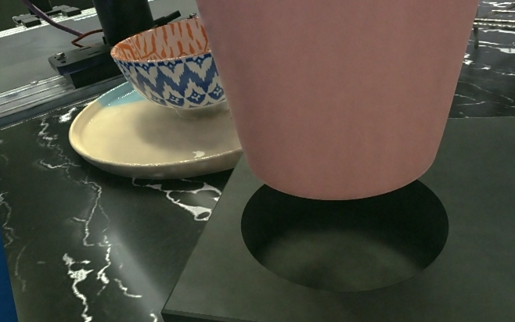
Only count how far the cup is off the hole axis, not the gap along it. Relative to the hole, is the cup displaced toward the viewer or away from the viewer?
Away from the viewer
